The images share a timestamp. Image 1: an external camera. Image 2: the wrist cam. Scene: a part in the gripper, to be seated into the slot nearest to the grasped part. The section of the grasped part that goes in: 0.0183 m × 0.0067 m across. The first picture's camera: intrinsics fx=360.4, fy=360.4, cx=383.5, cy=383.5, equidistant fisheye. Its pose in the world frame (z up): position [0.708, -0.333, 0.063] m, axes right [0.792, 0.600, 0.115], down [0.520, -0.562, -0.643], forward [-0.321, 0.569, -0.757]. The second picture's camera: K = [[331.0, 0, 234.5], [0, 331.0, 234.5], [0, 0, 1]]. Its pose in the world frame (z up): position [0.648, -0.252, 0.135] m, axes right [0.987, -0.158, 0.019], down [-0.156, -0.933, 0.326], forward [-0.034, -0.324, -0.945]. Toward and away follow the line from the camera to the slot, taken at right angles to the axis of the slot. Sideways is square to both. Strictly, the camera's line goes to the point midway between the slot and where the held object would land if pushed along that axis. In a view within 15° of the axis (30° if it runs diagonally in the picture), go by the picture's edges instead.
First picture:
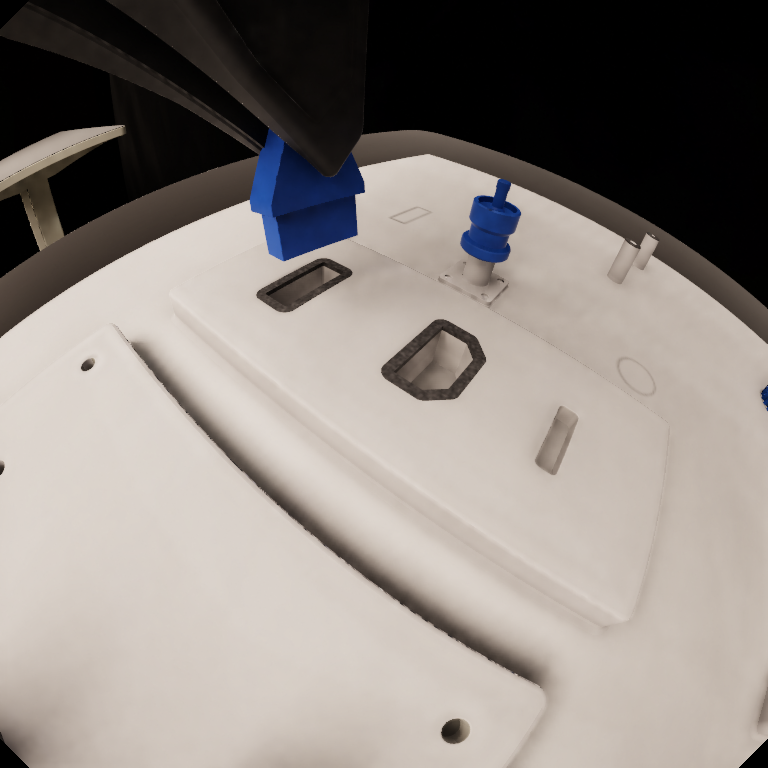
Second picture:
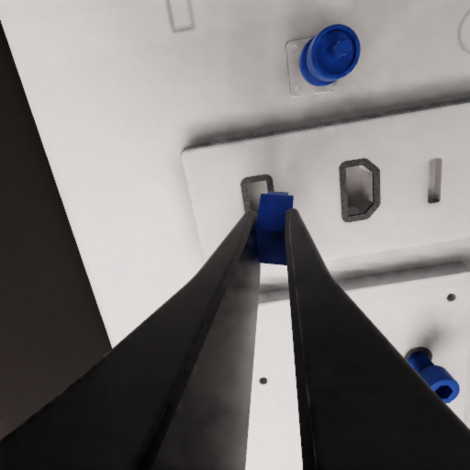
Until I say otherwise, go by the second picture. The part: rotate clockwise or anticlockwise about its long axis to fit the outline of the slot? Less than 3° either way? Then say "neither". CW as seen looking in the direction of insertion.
anticlockwise
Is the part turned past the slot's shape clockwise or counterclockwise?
clockwise
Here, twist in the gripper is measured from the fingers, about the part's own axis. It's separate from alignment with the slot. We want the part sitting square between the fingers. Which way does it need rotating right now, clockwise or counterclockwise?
It needs rotating counterclockwise, by 7°.
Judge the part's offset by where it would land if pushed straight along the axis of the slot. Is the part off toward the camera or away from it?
away
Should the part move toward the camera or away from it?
toward
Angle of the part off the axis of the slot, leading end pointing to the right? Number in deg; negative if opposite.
10
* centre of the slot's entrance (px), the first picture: (305, 282)
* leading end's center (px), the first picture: (314, 243)
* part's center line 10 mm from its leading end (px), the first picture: (308, 198)
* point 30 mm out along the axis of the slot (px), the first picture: (306, 158)
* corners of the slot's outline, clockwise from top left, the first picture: (264, 293), (323, 261), (344, 272), (285, 306)
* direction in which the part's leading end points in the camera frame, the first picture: [0.03, 0.73, 0.68]
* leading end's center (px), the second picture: (276, 218)
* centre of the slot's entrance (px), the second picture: (260, 207)
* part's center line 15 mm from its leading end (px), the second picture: (273, 233)
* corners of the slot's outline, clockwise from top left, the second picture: (246, 183), (266, 179), (273, 230), (253, 233)
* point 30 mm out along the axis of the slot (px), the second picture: (269, 233)
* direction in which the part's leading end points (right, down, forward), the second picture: [0.16, -0.35, 0.92]
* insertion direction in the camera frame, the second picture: [-0.02, -0.33, 0.95]
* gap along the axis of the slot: 12.5 mm
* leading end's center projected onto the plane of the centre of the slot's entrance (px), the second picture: (271, 208)
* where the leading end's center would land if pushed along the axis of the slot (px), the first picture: (314, 291)
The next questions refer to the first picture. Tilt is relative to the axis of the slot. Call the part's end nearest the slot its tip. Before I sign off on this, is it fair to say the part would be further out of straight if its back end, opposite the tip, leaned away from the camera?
Yes
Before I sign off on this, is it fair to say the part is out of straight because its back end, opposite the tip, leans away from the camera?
Yes
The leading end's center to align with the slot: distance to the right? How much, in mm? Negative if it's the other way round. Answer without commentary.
-1.9
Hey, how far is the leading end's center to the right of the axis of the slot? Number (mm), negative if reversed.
1.9
